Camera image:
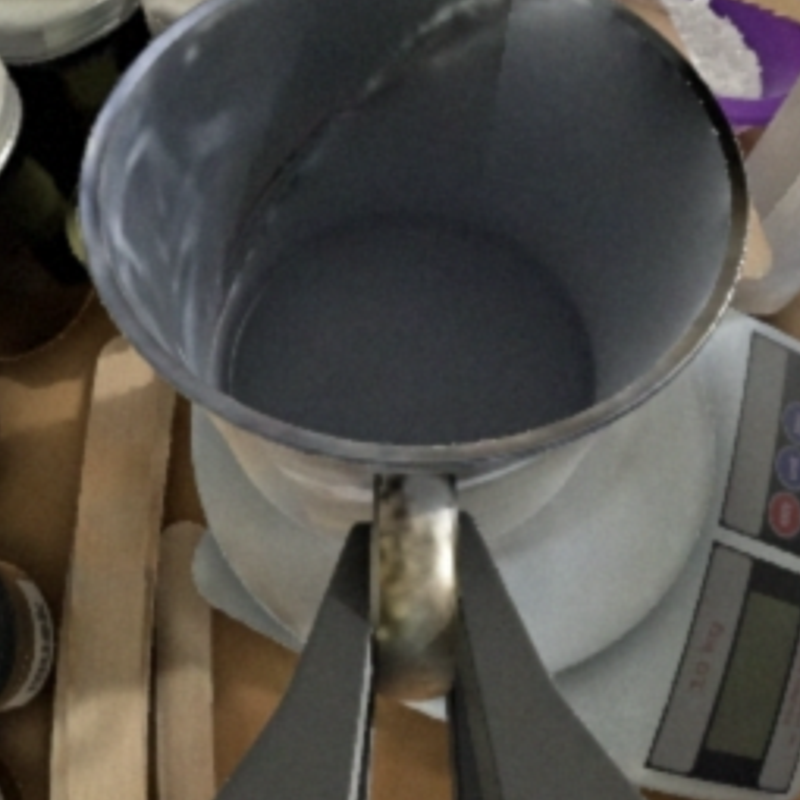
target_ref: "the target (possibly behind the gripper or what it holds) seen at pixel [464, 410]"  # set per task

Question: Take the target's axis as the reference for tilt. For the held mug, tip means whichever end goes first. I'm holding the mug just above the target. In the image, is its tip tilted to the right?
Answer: Yes
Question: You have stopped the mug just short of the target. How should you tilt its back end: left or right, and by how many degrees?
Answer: Right, 2°
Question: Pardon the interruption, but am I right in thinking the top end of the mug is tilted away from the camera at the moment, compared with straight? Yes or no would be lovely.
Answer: Yes
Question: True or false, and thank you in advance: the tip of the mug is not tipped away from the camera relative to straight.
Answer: True
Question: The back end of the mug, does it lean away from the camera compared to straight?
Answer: Yes
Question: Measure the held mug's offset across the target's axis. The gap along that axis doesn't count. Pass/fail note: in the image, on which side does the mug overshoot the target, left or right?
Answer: Left
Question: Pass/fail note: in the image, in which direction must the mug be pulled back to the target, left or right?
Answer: Right
